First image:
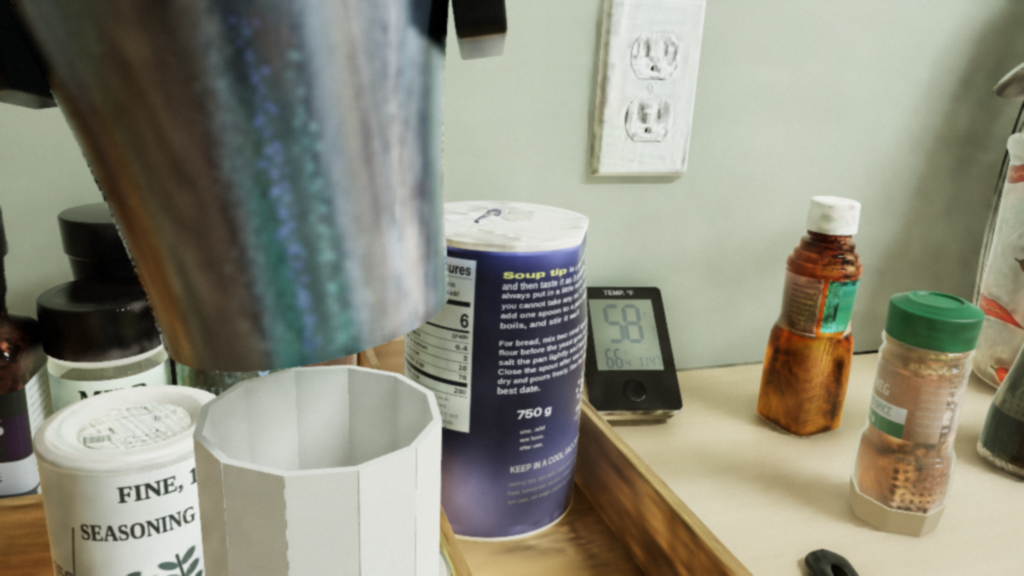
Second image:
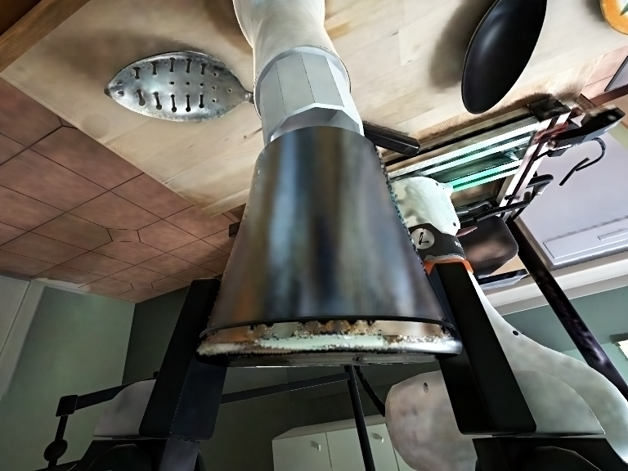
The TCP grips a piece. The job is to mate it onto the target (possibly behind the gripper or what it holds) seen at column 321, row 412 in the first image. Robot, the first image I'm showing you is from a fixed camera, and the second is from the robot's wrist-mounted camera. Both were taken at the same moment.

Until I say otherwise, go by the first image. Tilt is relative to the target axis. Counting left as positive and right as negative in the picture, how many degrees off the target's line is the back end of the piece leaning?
9°
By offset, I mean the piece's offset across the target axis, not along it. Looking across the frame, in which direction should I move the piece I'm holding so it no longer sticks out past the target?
To the right.
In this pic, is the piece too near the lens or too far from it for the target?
Too far
